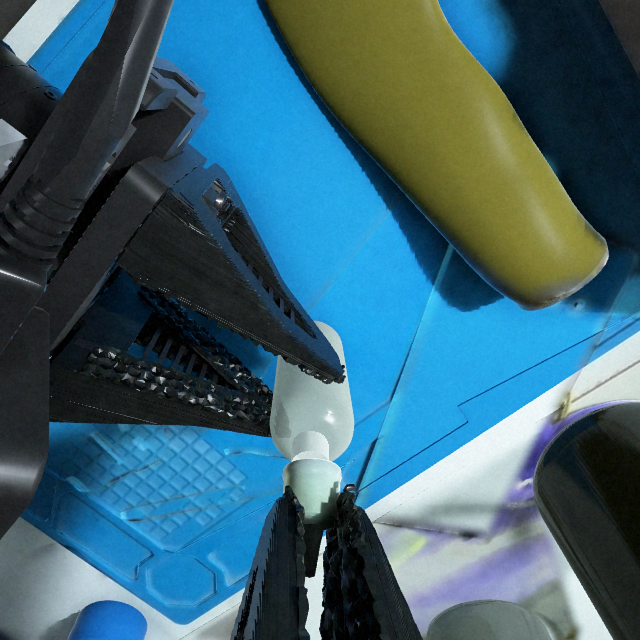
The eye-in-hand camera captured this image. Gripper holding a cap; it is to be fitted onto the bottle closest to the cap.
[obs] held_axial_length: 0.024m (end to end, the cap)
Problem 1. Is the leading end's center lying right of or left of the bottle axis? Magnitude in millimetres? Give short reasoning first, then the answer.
Leading end at (312, 471), bottle at (310, 466)
Gap along the axis ≈ 10.6 mm
Pushed straight on, it lands at (311, 445)
Its miss has a component of 1.9 px right
Scale that way ≈ 3.65 px/mm
Offset = 1.9 / 3.65 = 0.5 mm
Answer: Right, 0.5 mm
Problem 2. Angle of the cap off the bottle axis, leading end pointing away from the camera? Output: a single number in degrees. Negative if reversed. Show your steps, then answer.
Leading end at (312, 471)
20 mm back along its center line: (310, 556)
If it were straight, that would be at (312, 535)
The difference has a component of 28.5 px away from the camera
At about 3.42 px/mm, that's 28.5 / 3.42 = 8.3 mm
Its rear end leans asin(8.3 / 20) = 25° that way, so its leading end points toward the camera
Answer: -25
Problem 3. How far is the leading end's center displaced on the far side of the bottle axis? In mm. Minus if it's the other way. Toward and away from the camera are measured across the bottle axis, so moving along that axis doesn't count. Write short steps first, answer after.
Leading end at (312, 471), bottle at (310, 466)
Gap along the axis ≈ 10.6 mm
Pushed straight on, it lands at (311, 445)
Its miss has a component of 21.0 px toward the camera
Scale that way ≈ 2.98 px/mm
Offset = 21.0 / 2.98 = 7.0 mm
Answer: -7.0
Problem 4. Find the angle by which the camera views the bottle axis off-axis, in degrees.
39°
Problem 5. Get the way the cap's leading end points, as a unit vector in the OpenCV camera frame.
[0.01, -0.73, 0.68]
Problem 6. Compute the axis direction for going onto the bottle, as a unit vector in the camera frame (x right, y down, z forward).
[-0.02, -0.38, 0.92]
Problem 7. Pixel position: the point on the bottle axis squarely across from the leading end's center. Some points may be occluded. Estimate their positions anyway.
(310, 494)
